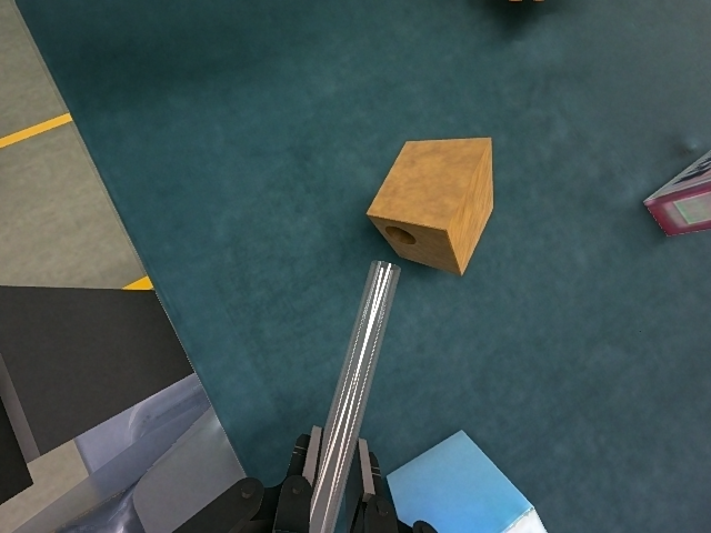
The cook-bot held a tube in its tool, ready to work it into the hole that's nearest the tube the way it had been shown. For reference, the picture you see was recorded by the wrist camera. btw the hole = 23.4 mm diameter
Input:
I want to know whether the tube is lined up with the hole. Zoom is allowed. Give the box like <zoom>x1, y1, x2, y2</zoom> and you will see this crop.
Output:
<zoom>280, 190, 460, 370</zoom>
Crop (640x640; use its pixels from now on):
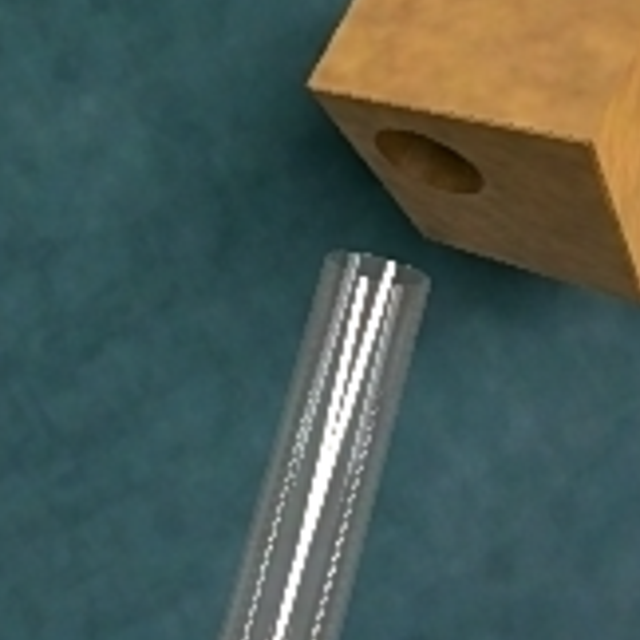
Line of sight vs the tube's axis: 77.0°
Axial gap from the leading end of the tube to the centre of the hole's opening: 24 mm
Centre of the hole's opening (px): (427, 162)
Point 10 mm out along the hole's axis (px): (404, 206)
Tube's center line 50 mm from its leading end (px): (305, 538)
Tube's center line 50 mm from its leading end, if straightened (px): (250, 515)
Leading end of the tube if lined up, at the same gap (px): (372, 269)

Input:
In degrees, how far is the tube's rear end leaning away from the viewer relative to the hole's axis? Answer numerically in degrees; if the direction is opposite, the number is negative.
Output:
-0.9
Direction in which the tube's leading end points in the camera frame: [0.28, -0.94, 0.18]
